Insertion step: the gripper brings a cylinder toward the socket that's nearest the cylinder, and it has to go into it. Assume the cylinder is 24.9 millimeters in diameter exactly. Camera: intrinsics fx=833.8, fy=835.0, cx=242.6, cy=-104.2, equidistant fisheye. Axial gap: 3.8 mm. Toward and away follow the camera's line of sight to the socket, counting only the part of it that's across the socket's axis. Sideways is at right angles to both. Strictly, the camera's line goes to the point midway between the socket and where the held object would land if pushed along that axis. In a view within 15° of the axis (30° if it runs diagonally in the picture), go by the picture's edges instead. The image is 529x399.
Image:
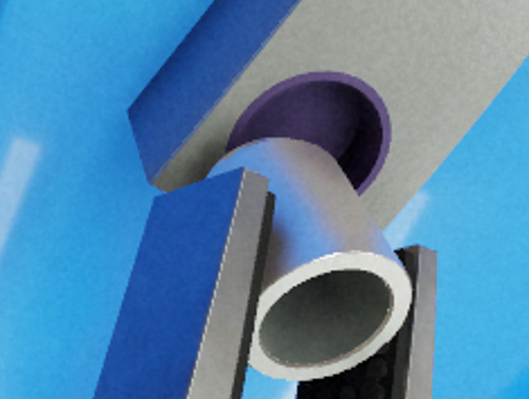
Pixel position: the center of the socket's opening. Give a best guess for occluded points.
[310, 150]
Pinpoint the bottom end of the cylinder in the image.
[263, 190]
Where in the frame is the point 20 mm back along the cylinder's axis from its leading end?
[302, 269]
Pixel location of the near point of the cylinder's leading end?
[235, 146]
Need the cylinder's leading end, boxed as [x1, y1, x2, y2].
[200, 136, 325, 239]
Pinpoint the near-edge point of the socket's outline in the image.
[277, 93]
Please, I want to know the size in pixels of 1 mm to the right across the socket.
6.0
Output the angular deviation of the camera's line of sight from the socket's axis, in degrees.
36
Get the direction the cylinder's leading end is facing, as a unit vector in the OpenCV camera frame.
[-0.25, -0.29, 0.92]
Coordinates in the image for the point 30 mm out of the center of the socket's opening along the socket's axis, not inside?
[381, 254]
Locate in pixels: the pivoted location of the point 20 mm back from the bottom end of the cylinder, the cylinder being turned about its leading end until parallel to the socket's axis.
[303, 262]
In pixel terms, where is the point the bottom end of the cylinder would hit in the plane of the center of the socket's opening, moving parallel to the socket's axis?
[257, 178]
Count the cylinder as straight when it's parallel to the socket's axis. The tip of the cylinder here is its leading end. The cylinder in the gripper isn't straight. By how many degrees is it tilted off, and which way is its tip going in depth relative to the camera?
3°, tip toward the camera
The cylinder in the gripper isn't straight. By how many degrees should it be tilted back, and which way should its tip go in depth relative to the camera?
3°, tip away from the camera
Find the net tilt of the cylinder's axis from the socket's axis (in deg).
4
